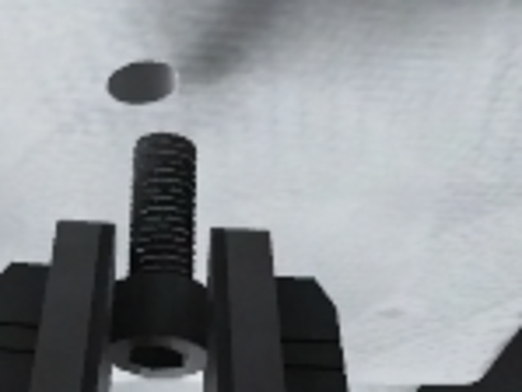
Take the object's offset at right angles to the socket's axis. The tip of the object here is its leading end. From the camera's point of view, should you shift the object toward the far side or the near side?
The near side
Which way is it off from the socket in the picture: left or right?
Right
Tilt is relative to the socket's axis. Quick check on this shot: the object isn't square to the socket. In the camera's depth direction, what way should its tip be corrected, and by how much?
Away from the camera, 3°
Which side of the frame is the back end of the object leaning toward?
Left
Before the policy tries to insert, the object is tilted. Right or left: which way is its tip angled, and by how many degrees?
Right, 9 degrees
